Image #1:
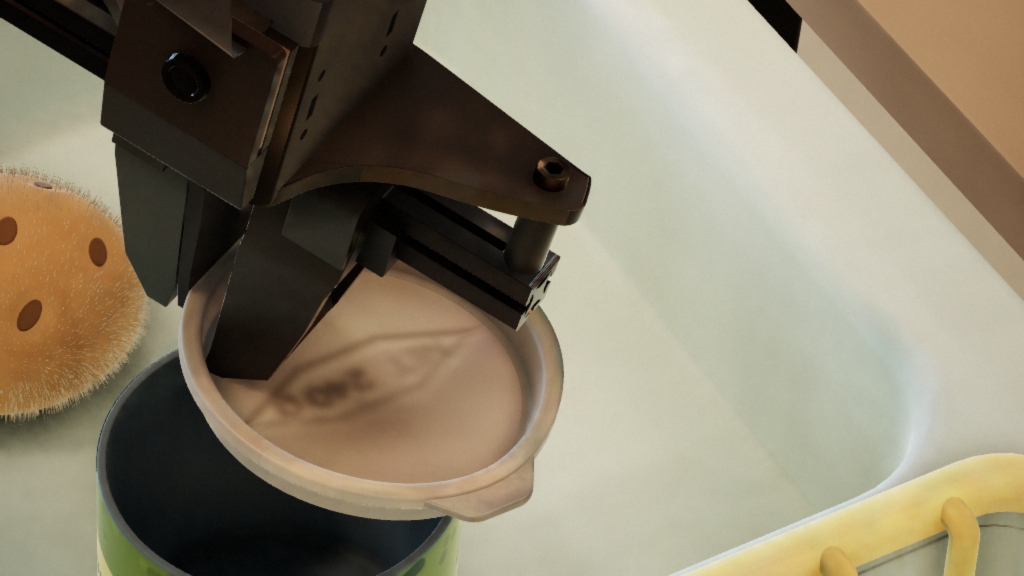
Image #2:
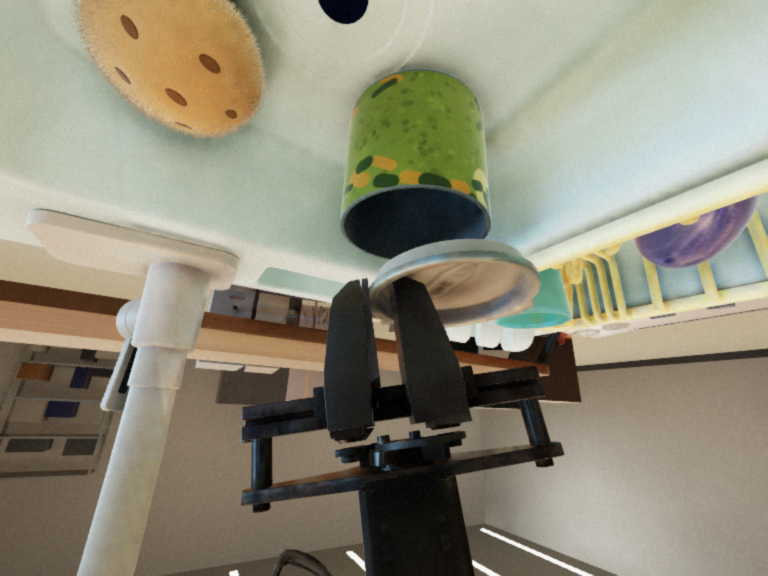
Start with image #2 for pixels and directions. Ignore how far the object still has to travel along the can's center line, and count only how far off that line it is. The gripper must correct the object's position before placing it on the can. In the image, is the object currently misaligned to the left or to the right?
To the right
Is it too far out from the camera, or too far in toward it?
Too far in toward the camera, 1 mm.
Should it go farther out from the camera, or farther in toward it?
Farther out from the camera, 1 mm.
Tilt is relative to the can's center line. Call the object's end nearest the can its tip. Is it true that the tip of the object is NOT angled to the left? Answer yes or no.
no
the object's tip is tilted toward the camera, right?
no
